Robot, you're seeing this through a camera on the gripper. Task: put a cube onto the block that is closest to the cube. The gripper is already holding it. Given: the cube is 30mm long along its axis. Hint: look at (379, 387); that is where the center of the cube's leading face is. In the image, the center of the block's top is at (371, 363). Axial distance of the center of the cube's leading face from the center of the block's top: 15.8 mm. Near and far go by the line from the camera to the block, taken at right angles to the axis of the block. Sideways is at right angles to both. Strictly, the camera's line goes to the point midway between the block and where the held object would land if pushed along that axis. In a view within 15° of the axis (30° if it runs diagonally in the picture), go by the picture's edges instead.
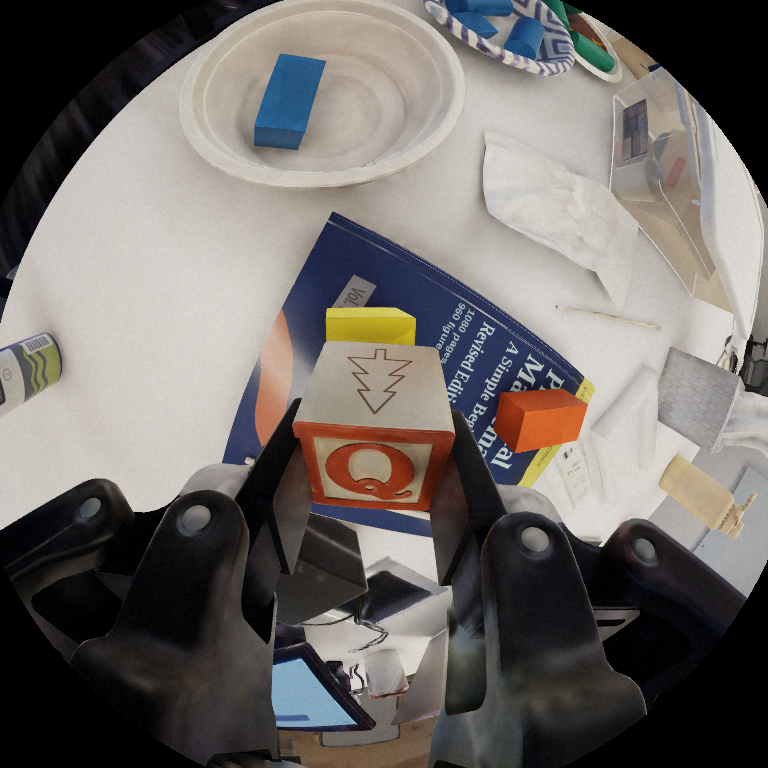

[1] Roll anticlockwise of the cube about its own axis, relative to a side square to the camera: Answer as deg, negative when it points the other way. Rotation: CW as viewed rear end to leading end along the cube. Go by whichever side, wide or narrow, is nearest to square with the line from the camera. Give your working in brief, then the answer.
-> Across its leading end, its midline runs from (327, 384) to (430, 390)
Square to the camera, that would run from (327, 383) to (430, 391)
So it's rolled about 1° anticlockwise
Final answer: +1
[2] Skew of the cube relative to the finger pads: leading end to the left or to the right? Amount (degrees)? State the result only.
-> 0°
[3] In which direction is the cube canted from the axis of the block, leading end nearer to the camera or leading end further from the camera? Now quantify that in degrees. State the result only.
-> Nearer, 10°
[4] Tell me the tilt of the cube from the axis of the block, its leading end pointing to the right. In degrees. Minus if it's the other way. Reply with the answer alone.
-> +18
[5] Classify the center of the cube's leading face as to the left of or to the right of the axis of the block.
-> Left
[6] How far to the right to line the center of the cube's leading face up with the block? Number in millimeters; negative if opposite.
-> +1.1
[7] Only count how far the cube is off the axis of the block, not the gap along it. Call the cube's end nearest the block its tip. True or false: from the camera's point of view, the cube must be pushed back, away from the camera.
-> False
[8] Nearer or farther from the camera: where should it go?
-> nearer
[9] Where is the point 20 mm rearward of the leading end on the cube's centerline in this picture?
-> (374, 440)
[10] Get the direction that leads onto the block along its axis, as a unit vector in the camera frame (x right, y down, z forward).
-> [-0.19, -0.36, 0.92]
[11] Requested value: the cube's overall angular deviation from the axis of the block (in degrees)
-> 20°
